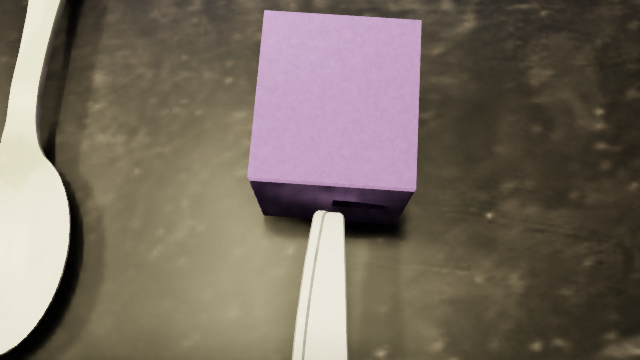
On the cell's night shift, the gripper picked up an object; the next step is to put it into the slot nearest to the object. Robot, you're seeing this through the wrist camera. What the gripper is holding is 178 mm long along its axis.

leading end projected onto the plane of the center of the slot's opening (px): [329, 201]

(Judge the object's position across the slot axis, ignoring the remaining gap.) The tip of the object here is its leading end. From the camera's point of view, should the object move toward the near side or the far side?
Toward the far side.

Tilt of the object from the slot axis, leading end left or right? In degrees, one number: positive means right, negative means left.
0
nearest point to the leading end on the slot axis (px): [358, 215]
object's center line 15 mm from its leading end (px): [324, 278]
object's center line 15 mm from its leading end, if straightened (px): [324, 278]
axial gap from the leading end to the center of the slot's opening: 2.6 mm
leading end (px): [329, 212]
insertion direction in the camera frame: [0.07, -0.96, 0.25]
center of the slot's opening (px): [359, 205]
